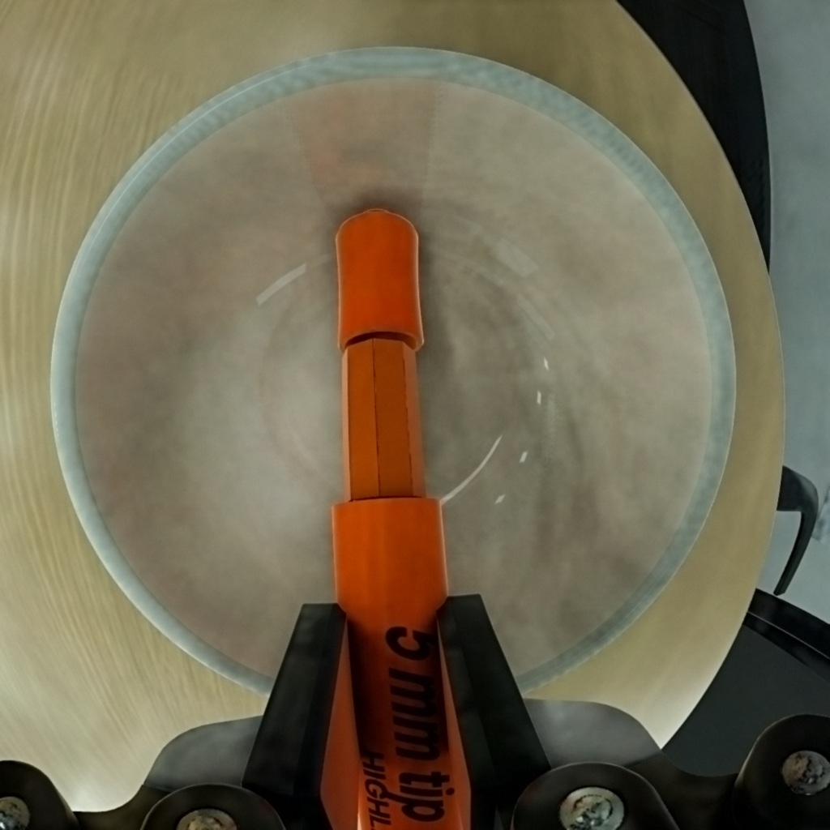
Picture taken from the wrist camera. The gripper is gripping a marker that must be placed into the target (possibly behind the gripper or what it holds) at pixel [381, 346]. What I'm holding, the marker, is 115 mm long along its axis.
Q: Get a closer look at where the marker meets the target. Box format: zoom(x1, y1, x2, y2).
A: zoom(150, 250, 520, 620)
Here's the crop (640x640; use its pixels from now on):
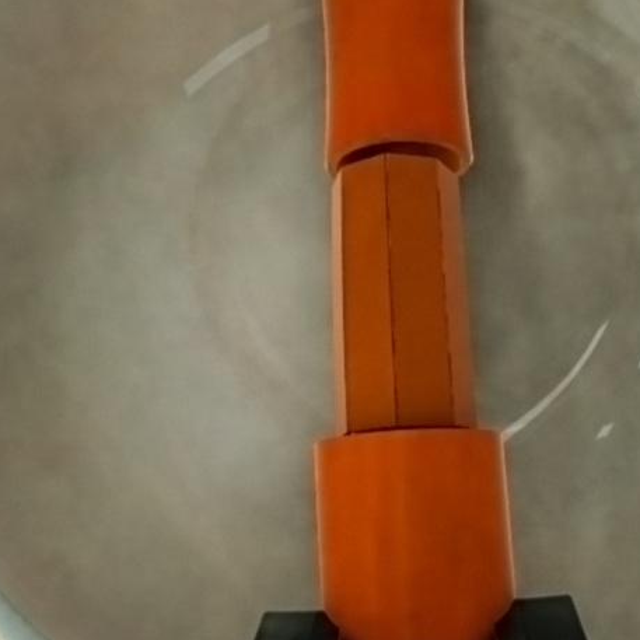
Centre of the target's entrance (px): (399, 166)
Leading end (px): (394, 183)
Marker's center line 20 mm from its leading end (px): (403, 369)
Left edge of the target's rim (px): (336, 169)
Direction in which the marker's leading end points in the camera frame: [-0.07, -0.95, 0.31]
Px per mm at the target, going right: 8.4
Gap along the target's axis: 5.3 mm
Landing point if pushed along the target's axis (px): (392, 137)
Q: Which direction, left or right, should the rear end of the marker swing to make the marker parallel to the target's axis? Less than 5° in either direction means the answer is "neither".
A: neither
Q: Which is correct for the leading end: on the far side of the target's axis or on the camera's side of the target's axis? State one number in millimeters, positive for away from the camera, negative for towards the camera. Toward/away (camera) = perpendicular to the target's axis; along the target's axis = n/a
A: -8.6
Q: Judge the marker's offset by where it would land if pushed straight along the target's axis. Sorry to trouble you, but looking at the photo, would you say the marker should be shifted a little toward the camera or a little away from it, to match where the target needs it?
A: away
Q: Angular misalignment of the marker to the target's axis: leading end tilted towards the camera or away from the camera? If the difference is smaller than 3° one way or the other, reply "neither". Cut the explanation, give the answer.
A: Away
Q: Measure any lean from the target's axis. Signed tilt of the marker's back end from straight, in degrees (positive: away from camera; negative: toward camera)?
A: -5.9°
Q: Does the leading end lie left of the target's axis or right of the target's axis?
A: Left
